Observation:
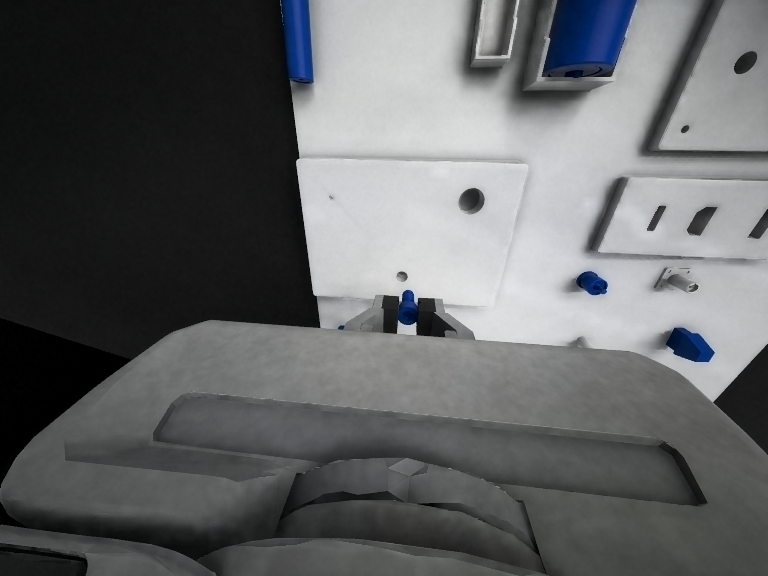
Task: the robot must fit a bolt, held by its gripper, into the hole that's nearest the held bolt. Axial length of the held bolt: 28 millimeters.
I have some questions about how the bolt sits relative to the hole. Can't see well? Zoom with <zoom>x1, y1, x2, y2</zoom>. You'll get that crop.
<zoom>340, 250, 440, 350</zoom>
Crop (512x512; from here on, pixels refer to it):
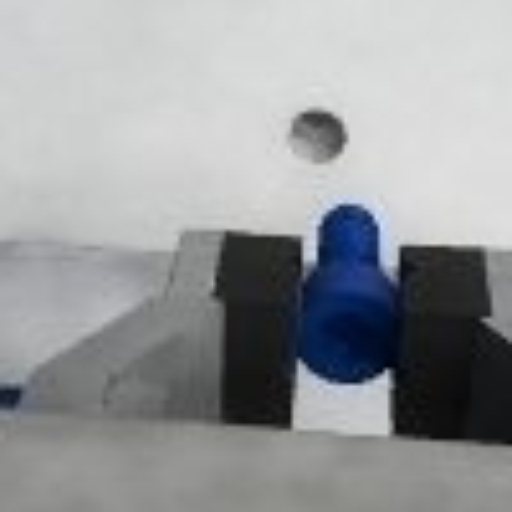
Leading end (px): (349, 231)
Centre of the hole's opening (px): (316, 137)
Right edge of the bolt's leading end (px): (379, 233)
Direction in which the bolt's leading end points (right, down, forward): [0.10, -0.41, 0.91]
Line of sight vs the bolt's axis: 26°
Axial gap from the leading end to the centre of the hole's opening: 29.6 mm
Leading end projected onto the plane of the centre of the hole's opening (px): (352, 137)
